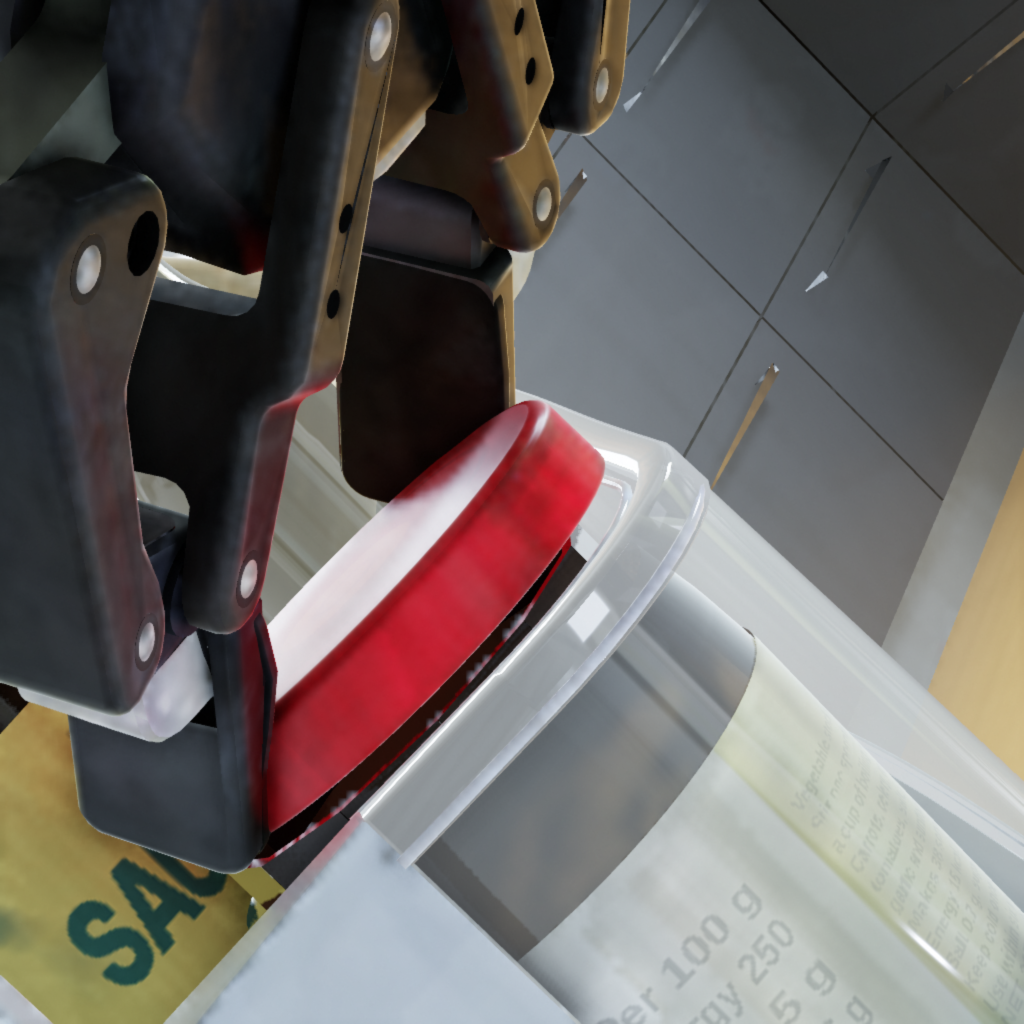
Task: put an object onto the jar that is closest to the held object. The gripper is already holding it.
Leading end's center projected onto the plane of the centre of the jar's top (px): (421, 661)

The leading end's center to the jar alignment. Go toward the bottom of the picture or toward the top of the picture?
Down

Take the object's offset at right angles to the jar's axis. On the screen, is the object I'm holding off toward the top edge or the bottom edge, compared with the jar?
top

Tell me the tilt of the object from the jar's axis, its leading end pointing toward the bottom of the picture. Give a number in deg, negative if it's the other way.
+1
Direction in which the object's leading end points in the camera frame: [0.70, 0.70, 0.15]
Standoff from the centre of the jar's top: 1.7 mm

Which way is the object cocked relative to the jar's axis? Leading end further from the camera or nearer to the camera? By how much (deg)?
Nearer, 1°
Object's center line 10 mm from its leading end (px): (351, 592)
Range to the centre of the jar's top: 37.2 cm
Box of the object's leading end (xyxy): [218, 458, 607, 854]
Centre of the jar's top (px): (396, 689)

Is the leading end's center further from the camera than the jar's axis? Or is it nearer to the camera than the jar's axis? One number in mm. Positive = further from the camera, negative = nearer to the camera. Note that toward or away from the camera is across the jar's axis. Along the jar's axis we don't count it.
+0.7
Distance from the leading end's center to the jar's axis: 4.4 mm
